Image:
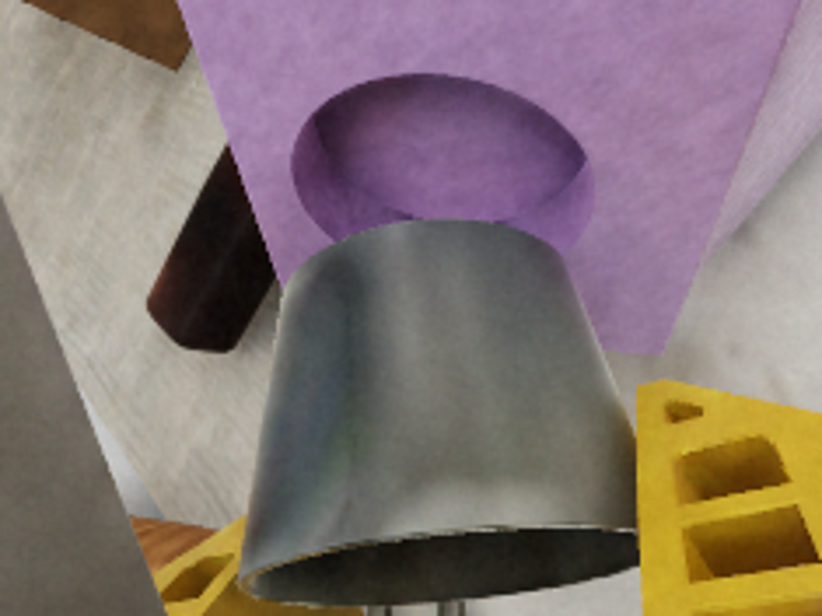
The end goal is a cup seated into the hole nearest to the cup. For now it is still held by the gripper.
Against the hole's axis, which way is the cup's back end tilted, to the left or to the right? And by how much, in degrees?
Right, 13.9°

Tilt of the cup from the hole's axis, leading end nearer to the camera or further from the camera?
Nearer

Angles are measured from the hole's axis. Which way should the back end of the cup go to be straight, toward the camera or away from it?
Toward the camera, by 3.8°.

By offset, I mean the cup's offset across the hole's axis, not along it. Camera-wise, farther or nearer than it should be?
Farther

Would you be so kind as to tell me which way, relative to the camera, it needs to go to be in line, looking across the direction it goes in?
Toward the camera
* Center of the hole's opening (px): (438, 194)
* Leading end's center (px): (425, 293)
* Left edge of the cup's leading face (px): (283, 299)
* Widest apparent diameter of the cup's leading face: 285 px
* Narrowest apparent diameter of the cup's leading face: 139 px
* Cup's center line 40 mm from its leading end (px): (452, 545)
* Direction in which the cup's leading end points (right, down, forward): [-0.07, -0.76, 0.64]
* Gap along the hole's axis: 0.018 m
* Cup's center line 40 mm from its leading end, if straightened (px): (386, 536)
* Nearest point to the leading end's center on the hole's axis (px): (425, 269)
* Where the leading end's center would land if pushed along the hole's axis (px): (437, 219)
